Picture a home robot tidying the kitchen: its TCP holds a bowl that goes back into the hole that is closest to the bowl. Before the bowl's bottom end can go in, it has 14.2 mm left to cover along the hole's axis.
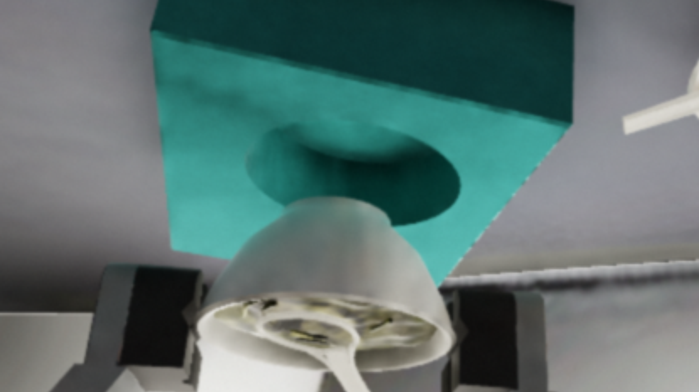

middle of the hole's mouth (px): (353, 180)
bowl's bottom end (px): (335, 221)
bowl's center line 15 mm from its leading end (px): (329, 301)
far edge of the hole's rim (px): (346, 225)
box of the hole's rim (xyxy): [245, 120, 460, 227]
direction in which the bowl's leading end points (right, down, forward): [0.03, -0.92, 0.40]
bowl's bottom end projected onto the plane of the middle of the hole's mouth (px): (345, 152)
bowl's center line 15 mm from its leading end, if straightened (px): (323, 300)
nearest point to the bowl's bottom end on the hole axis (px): (343, 245)
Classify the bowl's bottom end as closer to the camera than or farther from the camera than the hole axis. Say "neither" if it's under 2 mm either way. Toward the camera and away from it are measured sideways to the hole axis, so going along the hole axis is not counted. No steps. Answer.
closer
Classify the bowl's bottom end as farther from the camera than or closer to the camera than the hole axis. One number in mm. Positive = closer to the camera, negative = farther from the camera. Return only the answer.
10.3
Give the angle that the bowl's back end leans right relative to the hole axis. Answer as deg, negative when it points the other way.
3
